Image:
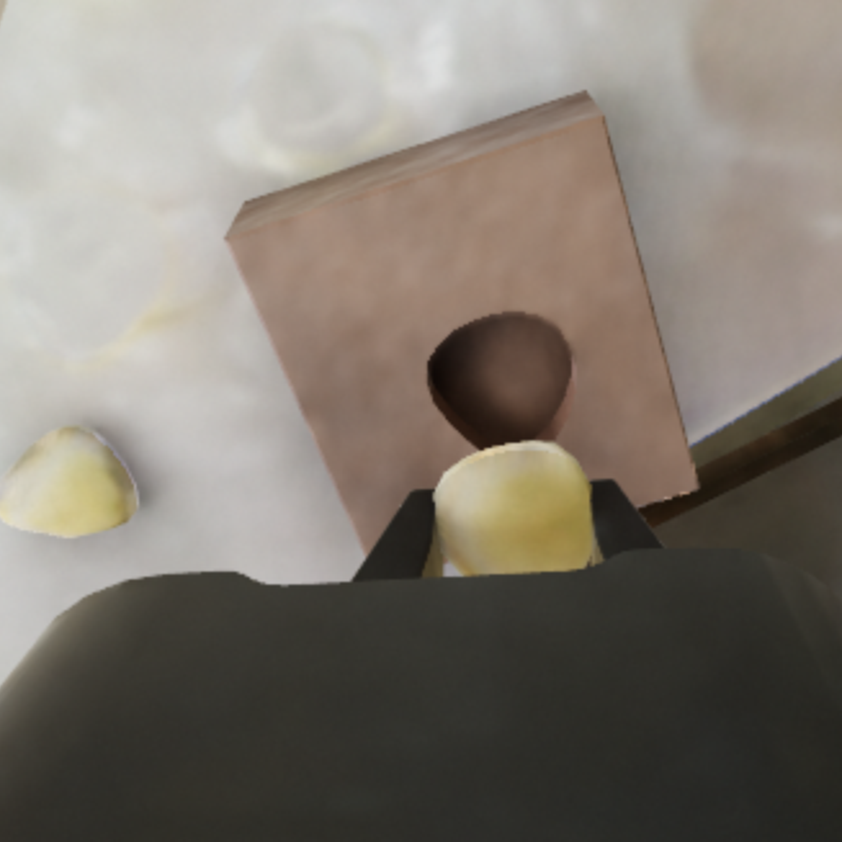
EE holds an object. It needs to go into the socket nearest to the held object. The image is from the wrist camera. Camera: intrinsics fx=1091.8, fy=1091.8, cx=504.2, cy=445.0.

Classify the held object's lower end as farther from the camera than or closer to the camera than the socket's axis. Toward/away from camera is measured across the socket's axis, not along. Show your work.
Leading end at (521, 507), socket at (507, 389)
Gap along the axis ≈ 32.7 mm
Pushed straight in, it lands at (507, 415)
Its miss has a component of 25.6 px farther from the camera
Scale that way ≈ 4.97 px/mm
Offset = 25.6 / 4.97 = 5.2 mm
Answer: Farther
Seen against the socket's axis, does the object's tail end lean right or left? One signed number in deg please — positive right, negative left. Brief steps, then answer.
Leading end at (521, 507)
10 mm back along its center line: (522, 546)
If it were straight, that would be at (526, 542)
The difference has a component of 4.1 px left
At about 6.74 px/mm, that's 4.1 / 6.74 = 0.6 mm
Its tail end leans asin(0.6 / 10) = 3° that way, so its leading end points right
Answer: -3
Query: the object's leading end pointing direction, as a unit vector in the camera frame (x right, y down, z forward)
[-0.01, -0.52, 0.85]
